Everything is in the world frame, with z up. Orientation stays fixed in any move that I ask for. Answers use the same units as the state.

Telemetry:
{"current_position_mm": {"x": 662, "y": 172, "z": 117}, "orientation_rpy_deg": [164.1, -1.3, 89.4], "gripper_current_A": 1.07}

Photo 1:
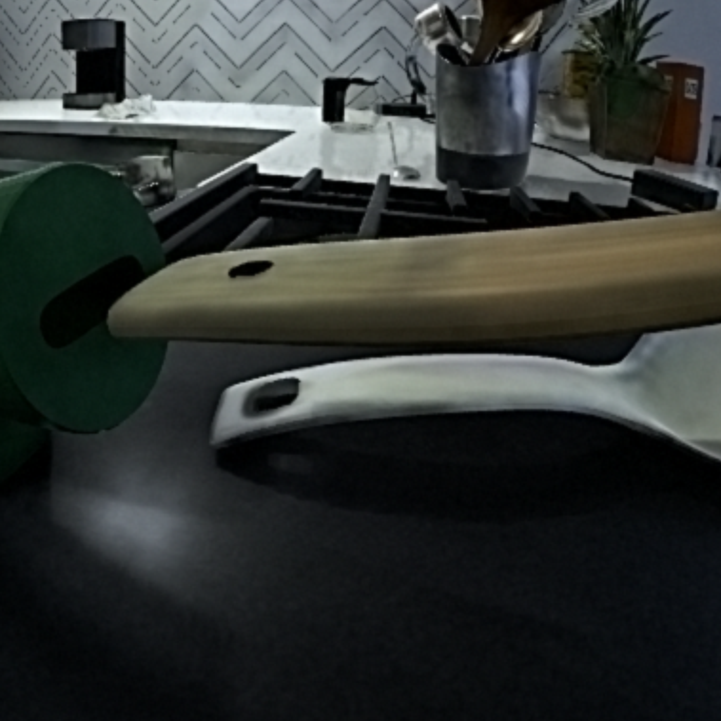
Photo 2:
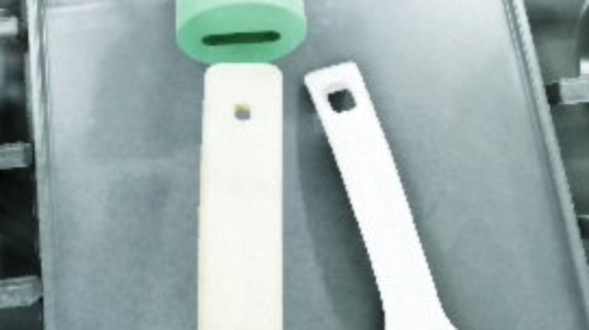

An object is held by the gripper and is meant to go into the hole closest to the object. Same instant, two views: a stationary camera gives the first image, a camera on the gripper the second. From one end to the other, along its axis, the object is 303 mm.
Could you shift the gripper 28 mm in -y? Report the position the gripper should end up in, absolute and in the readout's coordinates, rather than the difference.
{"x": 662, "y": 144, "z": 117}
